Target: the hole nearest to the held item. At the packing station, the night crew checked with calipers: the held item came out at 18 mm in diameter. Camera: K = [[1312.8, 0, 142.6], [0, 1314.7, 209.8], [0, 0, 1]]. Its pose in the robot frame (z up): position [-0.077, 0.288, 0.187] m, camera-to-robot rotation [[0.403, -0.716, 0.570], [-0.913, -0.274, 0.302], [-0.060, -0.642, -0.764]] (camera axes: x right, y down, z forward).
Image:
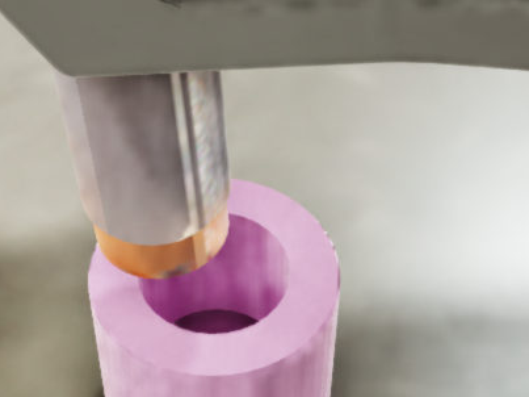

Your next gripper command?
Swing the held item's top 3° right, pivoting on its leading end. Shift the held item 6.1 mm right and 1.6 mm to the far side. Then push it straight in.

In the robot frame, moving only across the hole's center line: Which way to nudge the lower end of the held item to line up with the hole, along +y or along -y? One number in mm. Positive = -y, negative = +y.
+4.9

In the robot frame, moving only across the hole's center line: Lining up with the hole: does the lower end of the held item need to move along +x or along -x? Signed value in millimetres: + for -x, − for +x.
-4.1

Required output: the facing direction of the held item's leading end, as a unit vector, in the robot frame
[0.01, -0.06, -1.00]

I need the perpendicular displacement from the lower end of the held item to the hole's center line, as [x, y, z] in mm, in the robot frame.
[4.1, -4.9, 0.0]

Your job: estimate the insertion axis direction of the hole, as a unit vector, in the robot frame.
[0.00, 0.00, -1.00]
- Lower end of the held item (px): (162, 228)
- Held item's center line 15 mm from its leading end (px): (149, 144)
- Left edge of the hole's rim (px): (137, 274)
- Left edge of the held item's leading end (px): (96, 234)
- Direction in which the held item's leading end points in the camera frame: [0.11, 0.65, 0.75]
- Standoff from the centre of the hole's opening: 11.2 mm
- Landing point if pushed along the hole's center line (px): (166, 283)
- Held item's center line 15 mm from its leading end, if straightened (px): (156, 146)
